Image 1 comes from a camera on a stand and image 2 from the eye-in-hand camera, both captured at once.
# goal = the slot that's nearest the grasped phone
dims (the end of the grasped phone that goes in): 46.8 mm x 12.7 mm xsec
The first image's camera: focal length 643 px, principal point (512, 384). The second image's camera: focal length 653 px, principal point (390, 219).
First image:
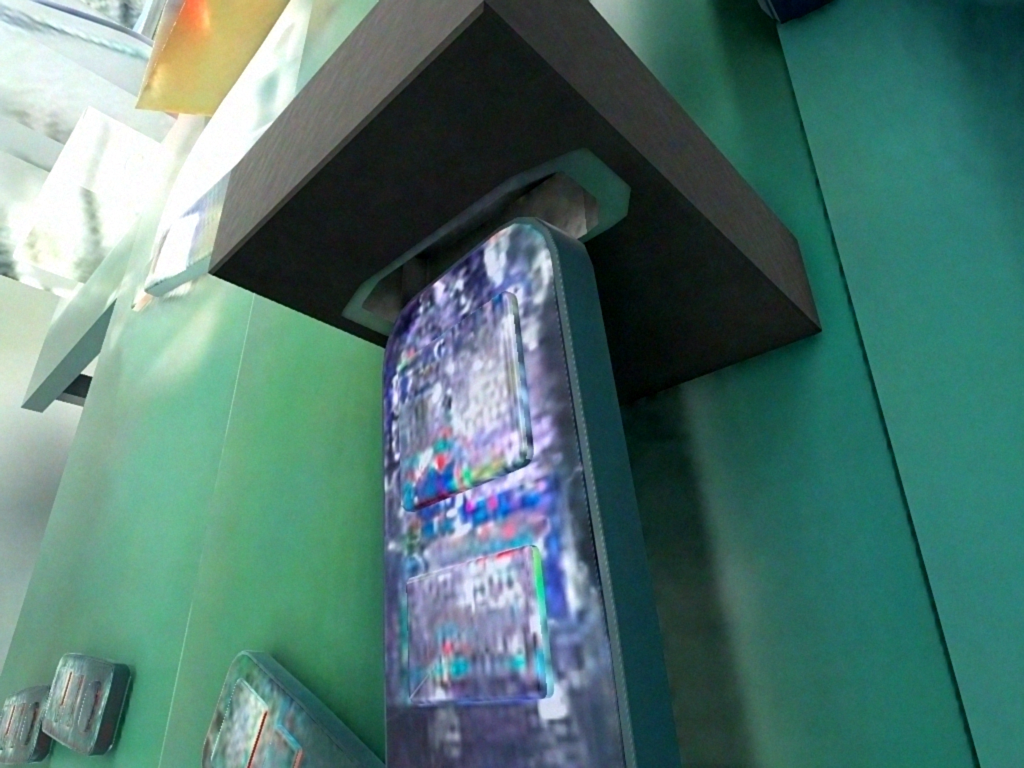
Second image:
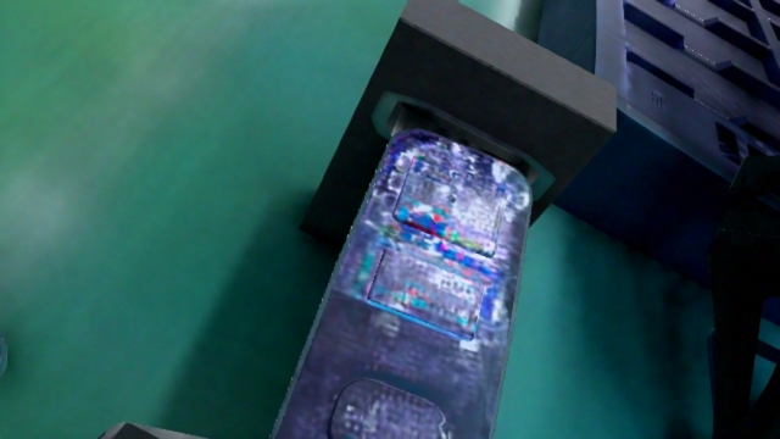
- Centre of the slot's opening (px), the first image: (470, 262)
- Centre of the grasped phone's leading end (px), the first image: (471, 271)
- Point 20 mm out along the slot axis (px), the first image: (469, 363)
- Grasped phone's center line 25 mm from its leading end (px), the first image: (482, 406)
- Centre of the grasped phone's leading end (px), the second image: (463, 154)
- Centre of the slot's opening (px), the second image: (461, 149)
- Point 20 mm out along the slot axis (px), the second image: (450, 190)
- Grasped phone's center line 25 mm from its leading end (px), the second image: (447, 212)
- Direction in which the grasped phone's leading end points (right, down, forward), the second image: [0.26, -0.73, 0.63]
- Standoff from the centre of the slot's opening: 2.5 mm
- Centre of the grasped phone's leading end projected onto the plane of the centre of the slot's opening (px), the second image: (464, 150)
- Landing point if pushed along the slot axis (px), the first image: (472, 259)
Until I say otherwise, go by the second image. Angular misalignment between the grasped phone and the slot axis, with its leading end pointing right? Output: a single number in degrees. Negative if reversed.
1
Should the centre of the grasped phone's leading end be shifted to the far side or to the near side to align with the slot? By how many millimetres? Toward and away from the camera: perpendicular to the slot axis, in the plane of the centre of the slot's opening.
0.2 mm to the far side
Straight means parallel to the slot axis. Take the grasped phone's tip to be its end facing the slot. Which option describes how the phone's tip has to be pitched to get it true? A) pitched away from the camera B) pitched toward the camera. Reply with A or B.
A
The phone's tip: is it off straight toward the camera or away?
Toward, by 5°.
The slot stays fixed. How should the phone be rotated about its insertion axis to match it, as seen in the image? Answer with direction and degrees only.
clockwise 6 degrees
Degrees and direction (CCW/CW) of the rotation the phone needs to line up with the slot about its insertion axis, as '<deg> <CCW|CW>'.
6 CW
